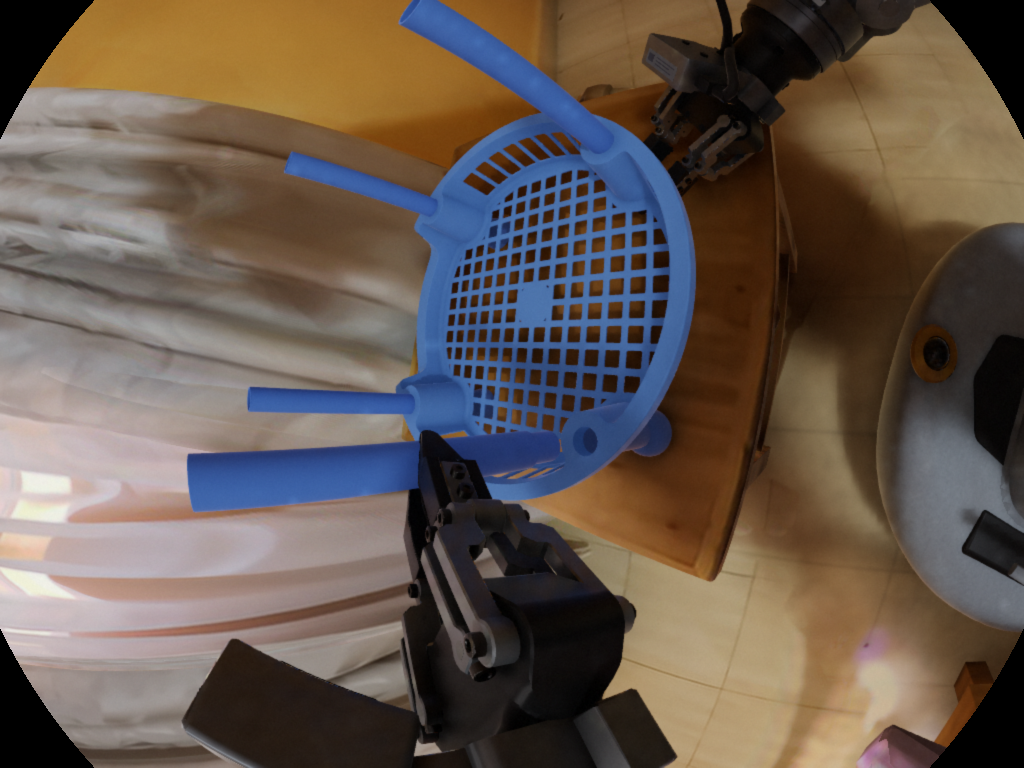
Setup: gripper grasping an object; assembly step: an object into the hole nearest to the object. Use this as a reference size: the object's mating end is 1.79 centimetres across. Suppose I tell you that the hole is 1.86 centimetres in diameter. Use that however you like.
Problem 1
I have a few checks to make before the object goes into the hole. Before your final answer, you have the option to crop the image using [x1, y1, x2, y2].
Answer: [470, 330, 650, 510]
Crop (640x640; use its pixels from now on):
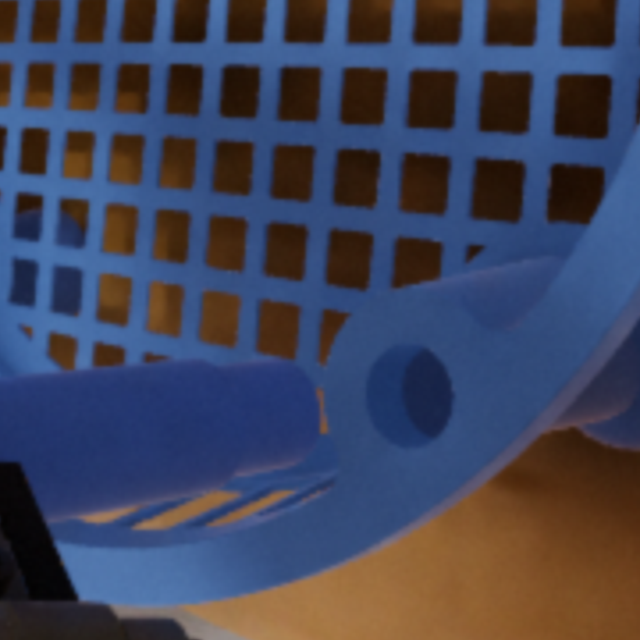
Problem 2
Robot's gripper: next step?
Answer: Tilt the object's back end 4° toward the camera, pivoting on its leading end. Shift the object 0.0051 m toward the camera. Then guide it straight in.
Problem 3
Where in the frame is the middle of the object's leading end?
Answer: (284, 412)
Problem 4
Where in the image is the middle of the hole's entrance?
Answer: (408, 396)
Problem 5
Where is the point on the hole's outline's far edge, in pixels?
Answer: (366, 401)
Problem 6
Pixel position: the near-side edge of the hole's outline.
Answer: (452, 390)
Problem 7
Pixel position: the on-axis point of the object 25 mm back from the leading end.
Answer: (173, 429)
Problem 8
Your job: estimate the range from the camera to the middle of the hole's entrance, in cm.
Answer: 25.1 cm
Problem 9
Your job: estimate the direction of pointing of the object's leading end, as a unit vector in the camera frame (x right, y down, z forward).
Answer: [0.74, 0.01, 0.67]
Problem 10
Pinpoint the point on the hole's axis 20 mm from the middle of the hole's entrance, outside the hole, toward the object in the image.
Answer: (342, 404)
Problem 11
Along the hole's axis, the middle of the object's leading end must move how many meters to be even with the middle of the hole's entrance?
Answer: 0.0295 m
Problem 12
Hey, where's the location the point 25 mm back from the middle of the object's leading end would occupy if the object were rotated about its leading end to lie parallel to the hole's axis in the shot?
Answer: (181, 423)
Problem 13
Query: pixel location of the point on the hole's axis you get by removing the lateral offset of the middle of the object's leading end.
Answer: (308, 408)
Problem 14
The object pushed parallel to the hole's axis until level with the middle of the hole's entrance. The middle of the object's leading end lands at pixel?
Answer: (385, 400)
